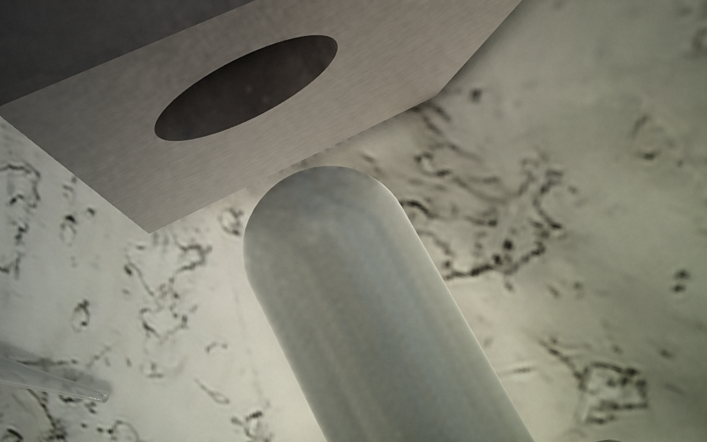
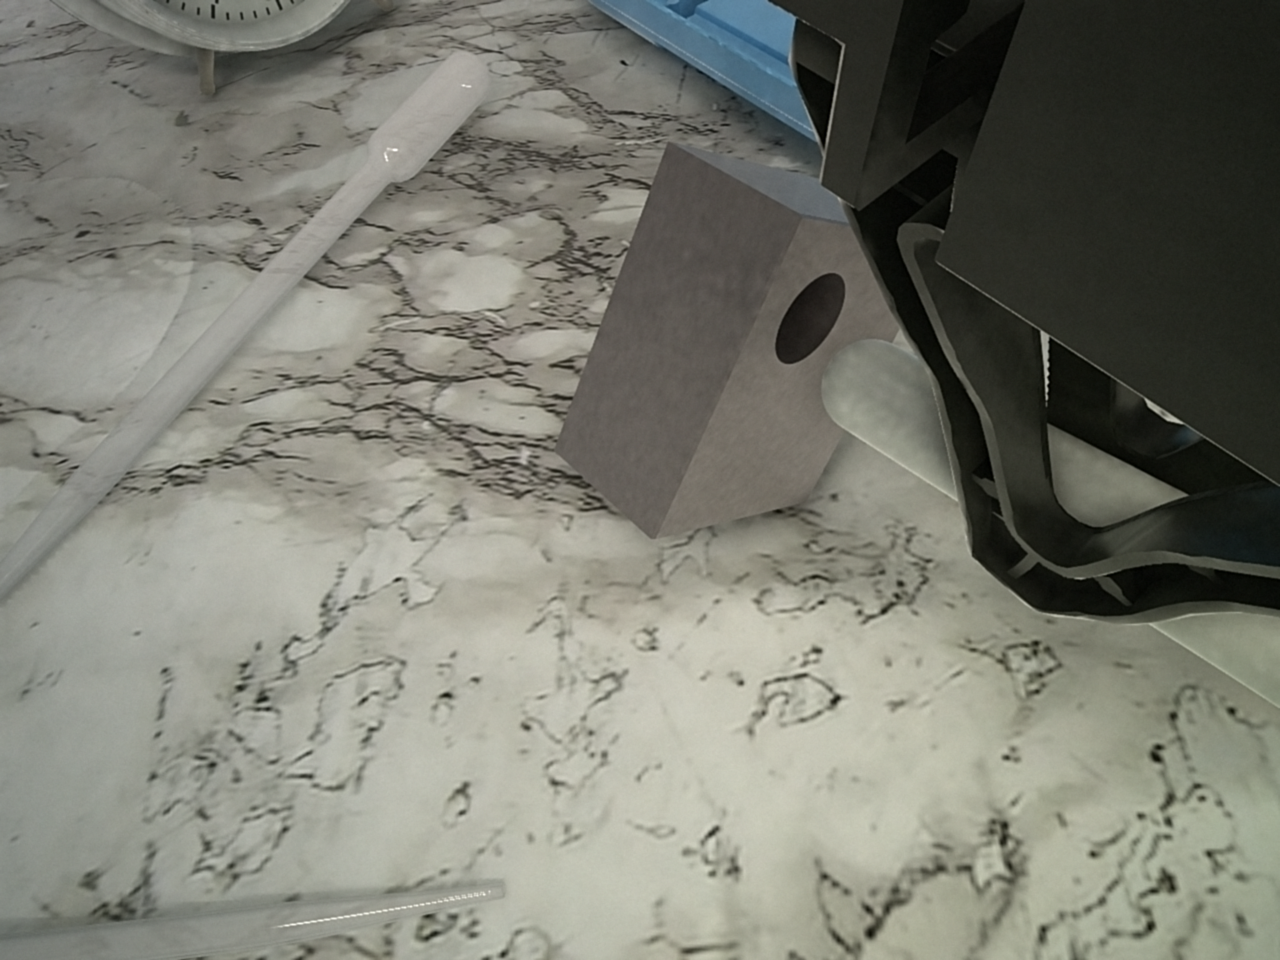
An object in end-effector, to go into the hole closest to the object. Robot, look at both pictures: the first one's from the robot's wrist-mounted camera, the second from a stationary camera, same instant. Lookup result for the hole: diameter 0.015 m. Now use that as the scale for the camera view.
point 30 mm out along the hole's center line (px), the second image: [982, 428]
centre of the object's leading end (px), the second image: [833, 366]
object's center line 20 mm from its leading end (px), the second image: [949, 433]
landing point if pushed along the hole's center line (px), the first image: [253, 106]
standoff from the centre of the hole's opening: 6.5 mm

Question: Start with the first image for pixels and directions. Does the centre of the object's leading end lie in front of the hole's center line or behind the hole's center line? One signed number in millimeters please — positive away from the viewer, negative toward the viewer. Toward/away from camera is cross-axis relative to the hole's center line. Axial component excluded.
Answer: +4.2
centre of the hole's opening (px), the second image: [810, 319]
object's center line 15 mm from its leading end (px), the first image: [377, 343]
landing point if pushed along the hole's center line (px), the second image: [800, 345]
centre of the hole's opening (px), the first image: [248, 91]
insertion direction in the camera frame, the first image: [-0.46, -0.88, 0.04]

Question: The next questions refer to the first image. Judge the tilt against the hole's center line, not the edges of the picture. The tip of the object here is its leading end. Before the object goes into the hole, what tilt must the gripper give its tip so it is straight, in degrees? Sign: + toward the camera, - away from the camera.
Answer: +3°

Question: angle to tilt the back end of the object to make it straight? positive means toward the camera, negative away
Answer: -3°
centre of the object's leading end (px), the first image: [290, 177]
